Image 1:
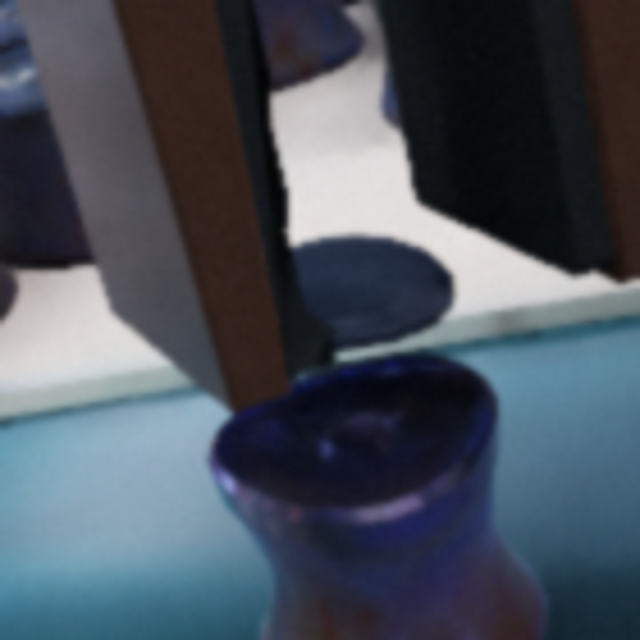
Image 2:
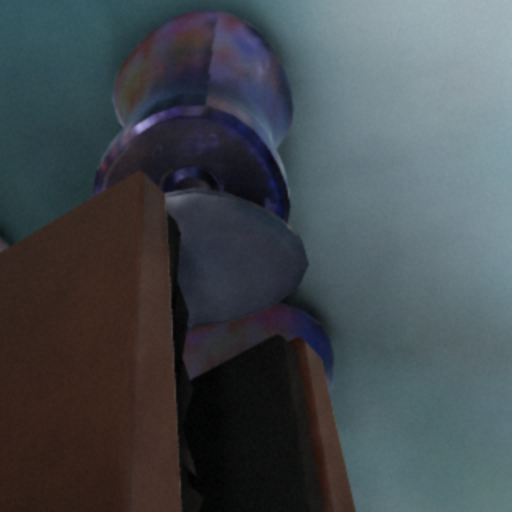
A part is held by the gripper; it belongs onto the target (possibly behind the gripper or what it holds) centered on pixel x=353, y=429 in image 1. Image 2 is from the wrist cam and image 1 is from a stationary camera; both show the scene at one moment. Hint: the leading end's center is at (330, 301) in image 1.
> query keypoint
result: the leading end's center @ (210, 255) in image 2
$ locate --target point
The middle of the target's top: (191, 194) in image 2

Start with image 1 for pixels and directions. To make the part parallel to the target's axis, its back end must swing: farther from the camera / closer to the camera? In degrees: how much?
4 degrees closer

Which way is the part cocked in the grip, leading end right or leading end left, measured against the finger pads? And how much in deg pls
Unclear from this view: somewhere between 24 degrees left and 14 degrees right. A closer look or another angle would help.

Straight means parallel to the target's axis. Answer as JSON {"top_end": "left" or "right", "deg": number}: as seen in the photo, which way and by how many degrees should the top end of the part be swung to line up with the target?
{"top_end": "left", "deg": 5}

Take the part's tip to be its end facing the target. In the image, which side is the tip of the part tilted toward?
Left

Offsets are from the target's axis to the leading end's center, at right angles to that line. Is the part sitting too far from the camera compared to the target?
Yes

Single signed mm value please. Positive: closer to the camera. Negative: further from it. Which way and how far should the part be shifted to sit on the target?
3
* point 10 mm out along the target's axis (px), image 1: (325, 317)
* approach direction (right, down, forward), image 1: [0.25, 0.92, 0.30]
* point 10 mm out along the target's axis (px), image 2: (184, 256)
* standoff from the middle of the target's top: 1.0 cm
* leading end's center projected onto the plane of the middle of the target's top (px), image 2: (216, 194)
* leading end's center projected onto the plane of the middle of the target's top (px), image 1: (357, 410)

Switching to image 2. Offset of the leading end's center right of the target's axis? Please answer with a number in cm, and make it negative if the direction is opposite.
0.3
